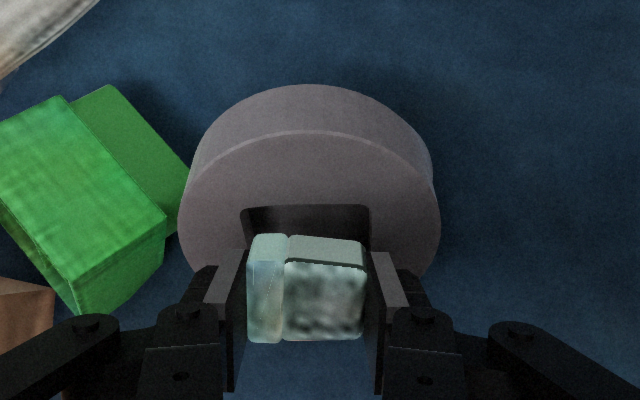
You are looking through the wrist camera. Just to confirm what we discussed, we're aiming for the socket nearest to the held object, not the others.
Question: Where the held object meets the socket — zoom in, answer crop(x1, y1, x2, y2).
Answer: crop(190, 90, 440, 340)
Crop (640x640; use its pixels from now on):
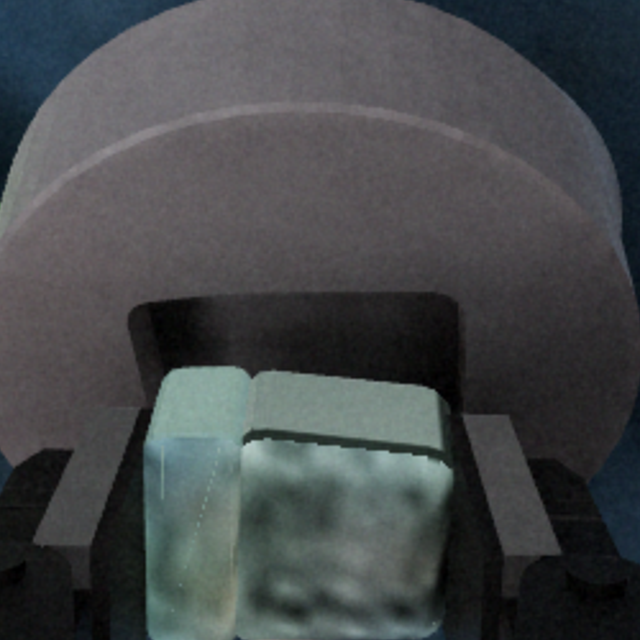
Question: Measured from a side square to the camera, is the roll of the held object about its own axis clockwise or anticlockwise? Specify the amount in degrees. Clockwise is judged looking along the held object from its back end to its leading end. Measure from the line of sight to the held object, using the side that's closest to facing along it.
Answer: Clockwise, 1°
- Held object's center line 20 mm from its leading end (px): (300, 550)
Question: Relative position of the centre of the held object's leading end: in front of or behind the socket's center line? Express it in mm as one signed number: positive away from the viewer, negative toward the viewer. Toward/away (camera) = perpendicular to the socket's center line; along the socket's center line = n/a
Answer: 5.9
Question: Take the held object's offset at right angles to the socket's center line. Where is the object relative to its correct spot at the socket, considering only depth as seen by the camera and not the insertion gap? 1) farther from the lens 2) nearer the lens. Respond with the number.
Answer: 1
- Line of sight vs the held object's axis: 26°
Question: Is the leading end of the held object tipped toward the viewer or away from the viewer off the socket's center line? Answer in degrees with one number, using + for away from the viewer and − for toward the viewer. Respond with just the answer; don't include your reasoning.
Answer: 21
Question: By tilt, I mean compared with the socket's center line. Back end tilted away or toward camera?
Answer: toward
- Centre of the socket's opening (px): (305, 387)
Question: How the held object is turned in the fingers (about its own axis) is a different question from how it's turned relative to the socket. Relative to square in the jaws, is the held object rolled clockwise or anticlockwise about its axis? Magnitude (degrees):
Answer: Clockwise, 1°
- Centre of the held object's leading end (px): (302, 464)
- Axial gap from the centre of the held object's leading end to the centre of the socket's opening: 6.8 mm
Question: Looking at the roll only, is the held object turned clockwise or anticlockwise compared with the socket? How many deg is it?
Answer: Clockwise, 8°
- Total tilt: 21°
